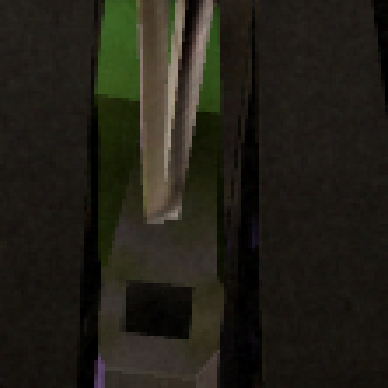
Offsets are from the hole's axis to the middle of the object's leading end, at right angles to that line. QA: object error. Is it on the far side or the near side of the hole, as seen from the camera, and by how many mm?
Near side, 2 mm
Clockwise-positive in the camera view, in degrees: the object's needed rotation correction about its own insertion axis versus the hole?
10°
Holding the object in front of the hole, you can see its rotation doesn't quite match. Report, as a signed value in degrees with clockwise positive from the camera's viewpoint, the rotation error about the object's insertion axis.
-10 degrees
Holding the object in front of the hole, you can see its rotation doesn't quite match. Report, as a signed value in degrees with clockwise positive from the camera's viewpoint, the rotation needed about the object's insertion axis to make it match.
+10 degrees
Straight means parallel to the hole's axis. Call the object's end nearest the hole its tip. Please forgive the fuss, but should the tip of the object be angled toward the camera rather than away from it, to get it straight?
Yes
